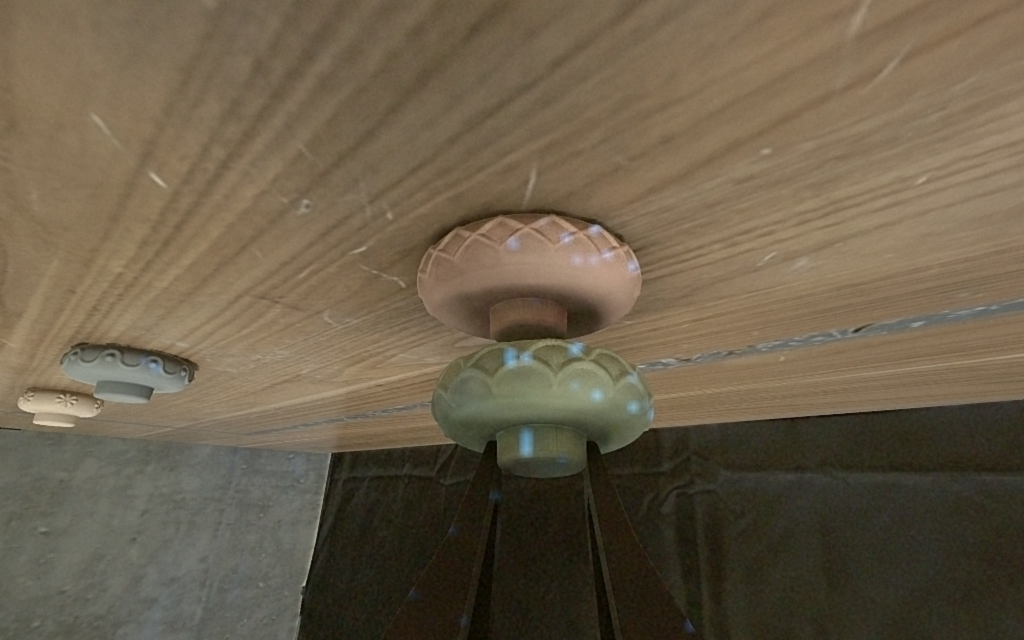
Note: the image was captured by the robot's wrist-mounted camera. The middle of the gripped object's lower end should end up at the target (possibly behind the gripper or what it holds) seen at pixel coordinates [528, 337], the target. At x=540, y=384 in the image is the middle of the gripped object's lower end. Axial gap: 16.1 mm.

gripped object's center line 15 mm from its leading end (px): x=541, y=429

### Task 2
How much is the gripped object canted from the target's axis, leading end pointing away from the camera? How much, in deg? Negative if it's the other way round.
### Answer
11

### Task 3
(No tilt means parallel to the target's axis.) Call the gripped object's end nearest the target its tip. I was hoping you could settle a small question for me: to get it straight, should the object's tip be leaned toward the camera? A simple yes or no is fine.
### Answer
Yes

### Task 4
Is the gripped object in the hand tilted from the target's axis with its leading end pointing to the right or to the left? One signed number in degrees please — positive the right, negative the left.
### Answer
0

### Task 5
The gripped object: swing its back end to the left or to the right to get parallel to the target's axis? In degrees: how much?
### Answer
0°
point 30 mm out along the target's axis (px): x=528, y=428
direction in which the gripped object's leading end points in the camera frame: [0.03, -0.84, 0.55]

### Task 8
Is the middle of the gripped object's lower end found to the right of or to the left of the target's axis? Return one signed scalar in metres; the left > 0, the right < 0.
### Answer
-0.004

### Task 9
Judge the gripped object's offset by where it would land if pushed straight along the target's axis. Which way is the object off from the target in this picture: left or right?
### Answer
right
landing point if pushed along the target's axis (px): x=539, y=337
